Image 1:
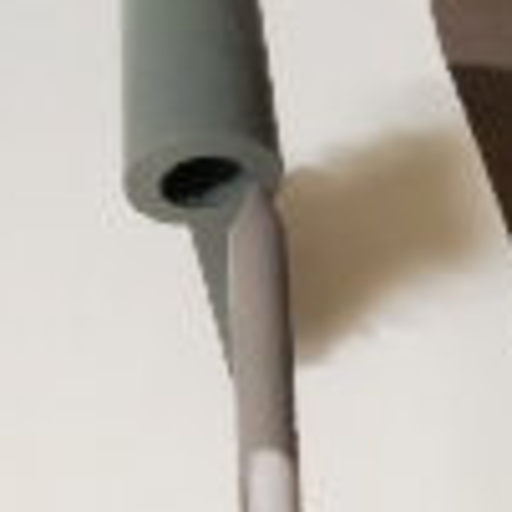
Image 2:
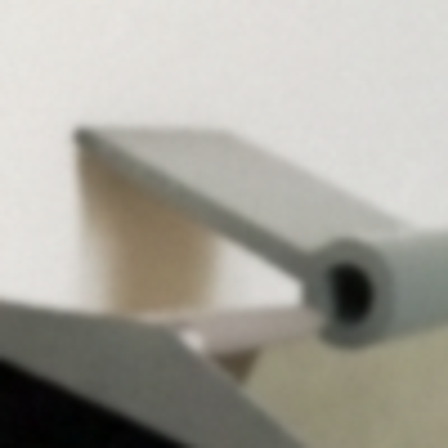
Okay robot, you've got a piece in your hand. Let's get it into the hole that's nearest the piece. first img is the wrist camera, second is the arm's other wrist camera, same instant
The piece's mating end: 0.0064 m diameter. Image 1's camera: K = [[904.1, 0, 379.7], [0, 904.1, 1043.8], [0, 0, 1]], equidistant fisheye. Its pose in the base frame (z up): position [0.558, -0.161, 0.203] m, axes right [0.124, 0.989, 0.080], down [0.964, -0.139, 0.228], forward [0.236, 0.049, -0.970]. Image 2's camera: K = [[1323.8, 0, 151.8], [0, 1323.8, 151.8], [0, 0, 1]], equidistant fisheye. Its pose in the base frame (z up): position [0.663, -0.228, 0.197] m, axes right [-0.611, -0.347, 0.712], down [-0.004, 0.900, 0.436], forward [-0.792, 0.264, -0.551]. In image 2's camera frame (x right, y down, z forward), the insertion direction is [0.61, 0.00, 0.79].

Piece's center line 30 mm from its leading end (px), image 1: x=264, y=387
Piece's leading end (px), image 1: x=256, y=186
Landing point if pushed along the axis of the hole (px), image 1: x=256, y=185
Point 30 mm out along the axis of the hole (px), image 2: x=241, y=312
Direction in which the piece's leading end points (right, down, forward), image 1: [-0.07, -0.97, -0.23]
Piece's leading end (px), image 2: x=322, y=320
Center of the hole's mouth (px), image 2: x=345, y=294
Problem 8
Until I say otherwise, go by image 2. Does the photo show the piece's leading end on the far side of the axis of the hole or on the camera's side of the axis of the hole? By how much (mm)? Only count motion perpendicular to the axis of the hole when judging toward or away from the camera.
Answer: Far side, 5 mm
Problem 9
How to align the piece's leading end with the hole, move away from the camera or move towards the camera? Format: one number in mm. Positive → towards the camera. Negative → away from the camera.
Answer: 5
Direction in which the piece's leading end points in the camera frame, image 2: [0.59, 0.05, 0.81]
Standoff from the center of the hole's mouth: 0 mm
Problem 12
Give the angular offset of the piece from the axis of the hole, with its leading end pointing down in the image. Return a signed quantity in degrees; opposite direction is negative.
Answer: 3
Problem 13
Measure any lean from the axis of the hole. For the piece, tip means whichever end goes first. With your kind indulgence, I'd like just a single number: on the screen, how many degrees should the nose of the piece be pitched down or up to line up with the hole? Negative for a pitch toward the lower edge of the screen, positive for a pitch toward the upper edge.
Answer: +3°
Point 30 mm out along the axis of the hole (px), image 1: x=223, y=384
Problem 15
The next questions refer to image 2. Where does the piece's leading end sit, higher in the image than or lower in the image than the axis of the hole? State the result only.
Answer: Lower
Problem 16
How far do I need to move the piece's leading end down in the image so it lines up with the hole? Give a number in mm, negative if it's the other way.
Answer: -3
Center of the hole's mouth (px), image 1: x=204, y=183
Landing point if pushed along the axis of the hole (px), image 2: x=323, y=320
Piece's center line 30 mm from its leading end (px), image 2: x=220, y=331
